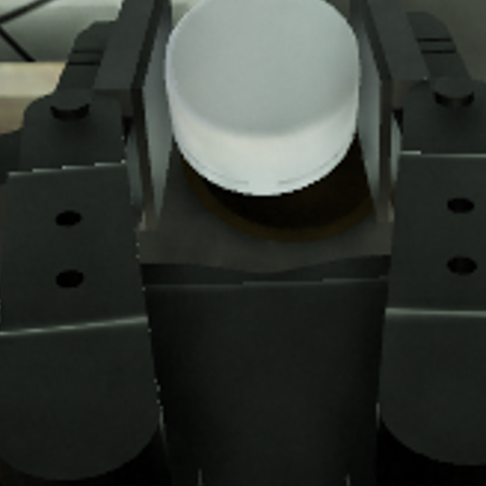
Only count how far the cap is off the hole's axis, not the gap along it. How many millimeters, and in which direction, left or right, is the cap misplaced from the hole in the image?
4.8 mm, left

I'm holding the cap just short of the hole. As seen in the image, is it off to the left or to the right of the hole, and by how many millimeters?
To the left, 4.8 mm

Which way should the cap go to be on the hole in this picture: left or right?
right

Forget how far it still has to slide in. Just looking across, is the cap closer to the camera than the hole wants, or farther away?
closer

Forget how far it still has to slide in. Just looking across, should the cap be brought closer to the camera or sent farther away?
farther away

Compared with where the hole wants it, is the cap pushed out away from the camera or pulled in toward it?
Pulled in

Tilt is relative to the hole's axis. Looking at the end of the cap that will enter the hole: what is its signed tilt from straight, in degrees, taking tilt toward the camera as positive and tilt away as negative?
-7°

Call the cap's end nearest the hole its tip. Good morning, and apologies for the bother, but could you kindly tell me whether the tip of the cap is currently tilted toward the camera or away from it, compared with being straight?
Away

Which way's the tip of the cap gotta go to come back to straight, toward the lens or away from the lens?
Toward

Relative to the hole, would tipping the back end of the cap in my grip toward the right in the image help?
Yes
